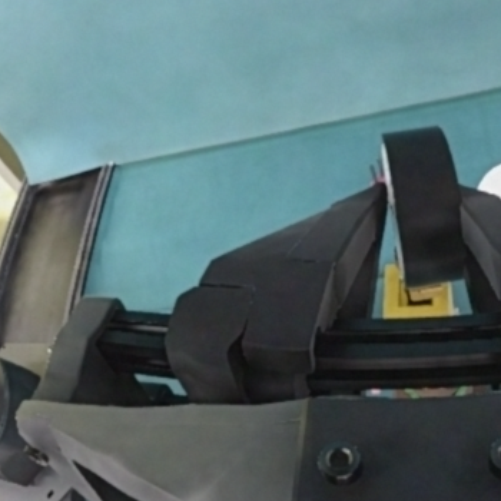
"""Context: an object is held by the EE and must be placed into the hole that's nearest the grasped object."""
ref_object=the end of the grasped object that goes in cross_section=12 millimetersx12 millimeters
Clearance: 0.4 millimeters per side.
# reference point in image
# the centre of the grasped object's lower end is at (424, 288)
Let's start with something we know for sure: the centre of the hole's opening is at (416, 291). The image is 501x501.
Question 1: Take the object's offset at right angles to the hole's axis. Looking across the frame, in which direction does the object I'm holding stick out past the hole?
To the right.
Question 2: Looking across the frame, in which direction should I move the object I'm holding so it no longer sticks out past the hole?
To the left.
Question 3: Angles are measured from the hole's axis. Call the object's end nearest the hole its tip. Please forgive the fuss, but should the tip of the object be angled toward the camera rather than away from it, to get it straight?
No
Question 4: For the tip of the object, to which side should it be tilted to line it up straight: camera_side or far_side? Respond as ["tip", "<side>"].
["tip", "far_side"]
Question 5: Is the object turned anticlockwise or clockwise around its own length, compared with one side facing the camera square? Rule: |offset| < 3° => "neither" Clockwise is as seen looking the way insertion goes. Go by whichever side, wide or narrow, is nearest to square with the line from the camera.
Anticlockwise
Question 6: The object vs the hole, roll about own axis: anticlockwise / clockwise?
Anticlockwise
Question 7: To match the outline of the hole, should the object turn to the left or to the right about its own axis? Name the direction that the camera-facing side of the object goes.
Left
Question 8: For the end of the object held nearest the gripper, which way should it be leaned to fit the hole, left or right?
left
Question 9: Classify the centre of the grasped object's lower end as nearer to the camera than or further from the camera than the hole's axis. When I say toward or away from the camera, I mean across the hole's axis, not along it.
Nearer
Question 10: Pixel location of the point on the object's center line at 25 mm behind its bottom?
(422, 252)
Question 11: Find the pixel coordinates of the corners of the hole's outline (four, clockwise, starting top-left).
(400, 277), (432, 276), (432, 304), (399, 306)
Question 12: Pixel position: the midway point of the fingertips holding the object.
(415, 185)
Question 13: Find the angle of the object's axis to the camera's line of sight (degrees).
30
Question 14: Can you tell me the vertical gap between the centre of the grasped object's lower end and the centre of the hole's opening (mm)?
5.3
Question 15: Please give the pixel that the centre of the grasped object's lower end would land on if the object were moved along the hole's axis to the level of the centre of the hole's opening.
(425, 293)
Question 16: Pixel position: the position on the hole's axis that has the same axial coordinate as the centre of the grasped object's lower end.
(414, 285)
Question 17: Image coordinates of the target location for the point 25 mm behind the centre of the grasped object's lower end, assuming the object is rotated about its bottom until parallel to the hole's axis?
(417, 257)
